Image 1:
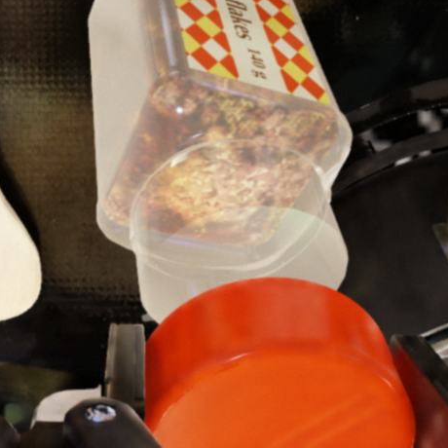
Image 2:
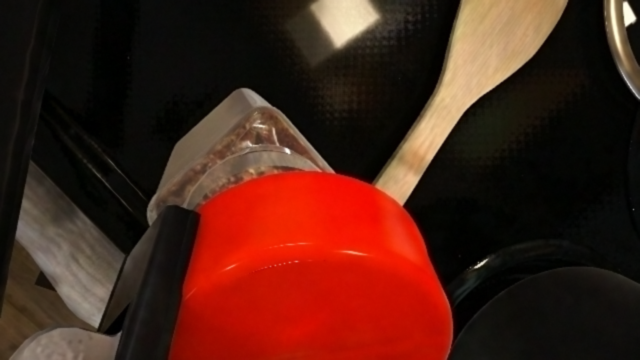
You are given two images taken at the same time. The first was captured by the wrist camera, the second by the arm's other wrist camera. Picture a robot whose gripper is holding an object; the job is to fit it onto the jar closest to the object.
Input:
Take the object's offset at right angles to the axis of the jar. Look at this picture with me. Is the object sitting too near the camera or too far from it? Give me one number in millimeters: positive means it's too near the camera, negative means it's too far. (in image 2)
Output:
+3.7 mm

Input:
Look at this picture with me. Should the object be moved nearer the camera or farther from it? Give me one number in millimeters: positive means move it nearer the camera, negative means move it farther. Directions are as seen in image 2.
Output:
-3.7 mm

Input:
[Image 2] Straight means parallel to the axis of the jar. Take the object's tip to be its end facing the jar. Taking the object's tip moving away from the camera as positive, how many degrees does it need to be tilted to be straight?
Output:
16°

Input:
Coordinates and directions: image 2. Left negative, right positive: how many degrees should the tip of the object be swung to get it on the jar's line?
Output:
-9°

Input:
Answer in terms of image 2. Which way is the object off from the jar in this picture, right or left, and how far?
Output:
Right, 4.0 mm

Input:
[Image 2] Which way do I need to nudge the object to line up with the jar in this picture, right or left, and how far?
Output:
Left, 4.0 mm
